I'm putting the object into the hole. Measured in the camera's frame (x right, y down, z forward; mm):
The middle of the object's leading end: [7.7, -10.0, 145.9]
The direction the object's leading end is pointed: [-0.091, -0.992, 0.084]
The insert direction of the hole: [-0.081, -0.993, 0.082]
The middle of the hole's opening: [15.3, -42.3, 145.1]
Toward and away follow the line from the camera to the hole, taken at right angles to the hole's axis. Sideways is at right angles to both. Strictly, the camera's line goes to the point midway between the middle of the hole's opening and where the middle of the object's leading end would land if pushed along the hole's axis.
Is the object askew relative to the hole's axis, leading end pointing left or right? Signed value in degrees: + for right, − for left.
-0.6
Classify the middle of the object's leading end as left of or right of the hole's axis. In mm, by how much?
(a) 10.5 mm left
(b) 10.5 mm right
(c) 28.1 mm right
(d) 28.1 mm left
a
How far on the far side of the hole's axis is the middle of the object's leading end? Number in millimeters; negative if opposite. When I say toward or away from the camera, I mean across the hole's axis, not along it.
2.5
